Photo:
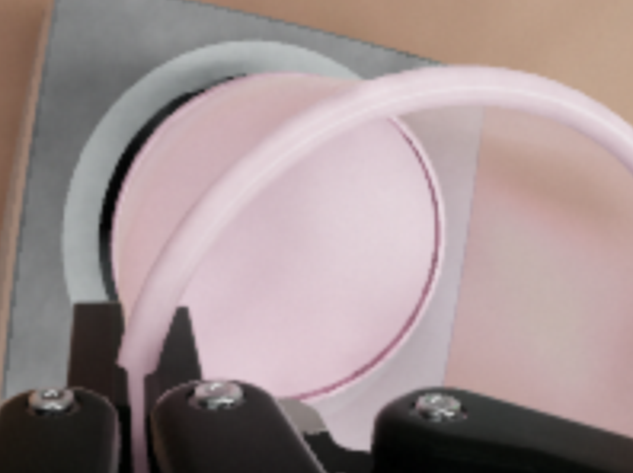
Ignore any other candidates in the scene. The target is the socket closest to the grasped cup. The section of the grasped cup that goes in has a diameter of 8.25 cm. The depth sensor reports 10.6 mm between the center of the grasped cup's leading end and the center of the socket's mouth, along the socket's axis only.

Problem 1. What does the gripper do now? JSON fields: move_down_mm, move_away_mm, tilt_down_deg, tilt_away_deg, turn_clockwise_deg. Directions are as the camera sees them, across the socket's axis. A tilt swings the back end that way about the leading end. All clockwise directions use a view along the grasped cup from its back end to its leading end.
{"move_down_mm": 0.0, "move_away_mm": -0.9, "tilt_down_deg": -11, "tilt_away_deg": 5, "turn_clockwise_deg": 0}

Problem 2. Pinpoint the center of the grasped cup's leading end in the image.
(283, 244)

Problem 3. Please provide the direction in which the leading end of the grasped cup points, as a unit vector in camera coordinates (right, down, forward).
[-0.22, -0.31, 0.93]

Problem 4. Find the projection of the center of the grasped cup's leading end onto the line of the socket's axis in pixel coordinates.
(279, 243)

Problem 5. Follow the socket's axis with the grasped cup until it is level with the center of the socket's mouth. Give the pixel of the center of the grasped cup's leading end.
(267, 241)
